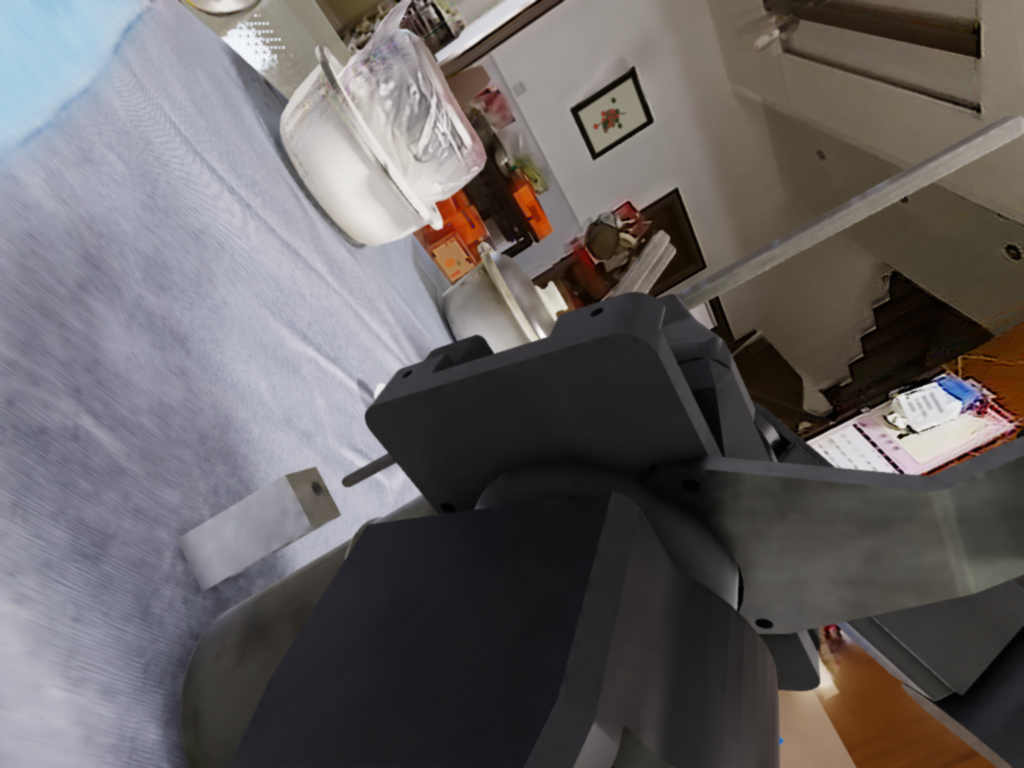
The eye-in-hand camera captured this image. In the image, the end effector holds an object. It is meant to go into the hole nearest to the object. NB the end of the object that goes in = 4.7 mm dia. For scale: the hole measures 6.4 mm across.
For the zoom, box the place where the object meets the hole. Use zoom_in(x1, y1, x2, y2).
zoom_in(270, 430, 390, 550)
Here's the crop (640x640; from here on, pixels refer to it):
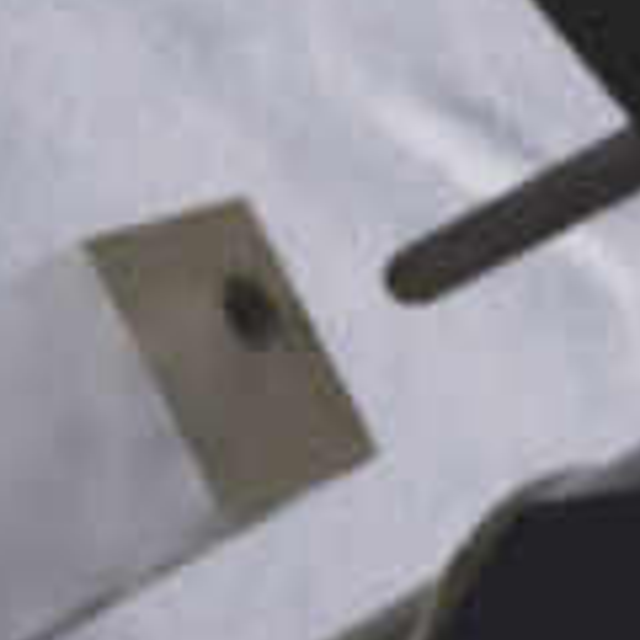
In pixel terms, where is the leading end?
[396, 285]
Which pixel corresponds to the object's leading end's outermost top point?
[381, 258]
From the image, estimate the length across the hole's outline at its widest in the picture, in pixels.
93 px
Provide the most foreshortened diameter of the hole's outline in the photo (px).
49 px
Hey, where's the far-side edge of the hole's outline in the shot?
[275, 302]
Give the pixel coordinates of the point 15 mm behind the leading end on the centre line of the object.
[571, 192]
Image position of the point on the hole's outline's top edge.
[230, 274]
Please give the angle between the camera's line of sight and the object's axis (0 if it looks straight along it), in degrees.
61°
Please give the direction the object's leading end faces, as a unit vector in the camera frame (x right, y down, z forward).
[-0.87, 0.47, 0.18]
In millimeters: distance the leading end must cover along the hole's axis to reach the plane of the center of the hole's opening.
7 mm
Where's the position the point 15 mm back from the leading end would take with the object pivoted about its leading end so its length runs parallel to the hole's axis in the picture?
[569, 185]
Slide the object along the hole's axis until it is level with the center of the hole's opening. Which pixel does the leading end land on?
[314, 333]
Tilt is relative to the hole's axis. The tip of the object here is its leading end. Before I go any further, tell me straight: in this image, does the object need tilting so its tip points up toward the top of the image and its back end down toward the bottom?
No
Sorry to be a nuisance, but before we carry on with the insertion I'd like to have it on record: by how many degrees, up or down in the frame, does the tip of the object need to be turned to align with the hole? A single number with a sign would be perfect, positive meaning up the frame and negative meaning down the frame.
-2°
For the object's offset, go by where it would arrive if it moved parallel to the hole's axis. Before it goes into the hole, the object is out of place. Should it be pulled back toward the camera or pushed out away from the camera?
Pulled back
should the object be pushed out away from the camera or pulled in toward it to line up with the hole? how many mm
pulled in toward the camera, 6 mm
